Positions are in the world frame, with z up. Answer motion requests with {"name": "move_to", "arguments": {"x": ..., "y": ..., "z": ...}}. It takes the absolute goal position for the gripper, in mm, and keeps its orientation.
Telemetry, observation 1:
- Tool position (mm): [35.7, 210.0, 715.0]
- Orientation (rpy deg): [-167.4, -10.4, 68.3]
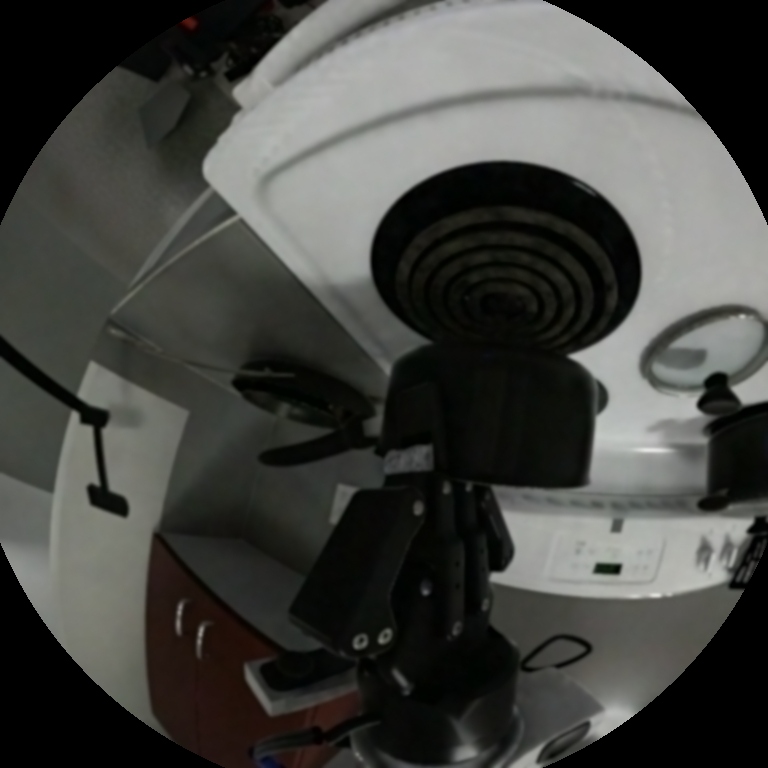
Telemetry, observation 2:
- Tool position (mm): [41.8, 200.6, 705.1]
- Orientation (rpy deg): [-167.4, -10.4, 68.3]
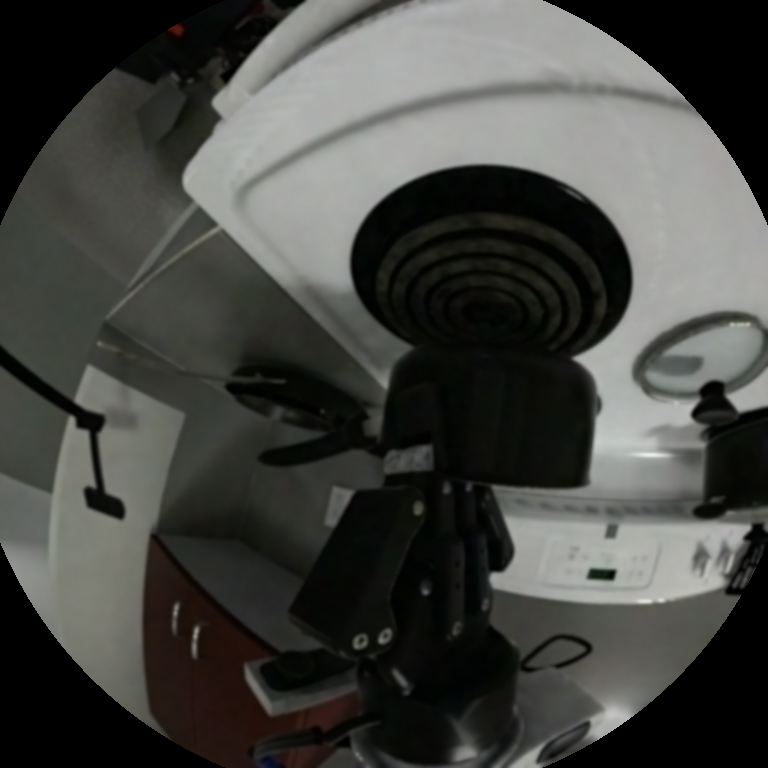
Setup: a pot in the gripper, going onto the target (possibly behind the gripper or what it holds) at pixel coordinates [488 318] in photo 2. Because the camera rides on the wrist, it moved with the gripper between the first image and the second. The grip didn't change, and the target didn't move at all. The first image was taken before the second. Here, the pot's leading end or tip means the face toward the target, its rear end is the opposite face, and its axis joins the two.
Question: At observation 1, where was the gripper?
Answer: [35.7, 210.0, 715.0]
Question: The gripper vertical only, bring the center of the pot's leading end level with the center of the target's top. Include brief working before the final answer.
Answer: Now at [41.8, 200.6, 705.1]
Move by [0.0, 0.0, -28.4]
x: 41.8 + 0.0 = 41.8
y: 200.6 + 0.0 = 200.6
z: 705.1 - 28.4 = 676.7
Answer: {"name": "move_to", "arguments": {"x": 41.8, "y": 200.6, "z": 676.7}}
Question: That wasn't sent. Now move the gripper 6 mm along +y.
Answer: {"name": "move_to", "arguments": {"x": 41.8, "y": 206.6, "z": 705.1}}
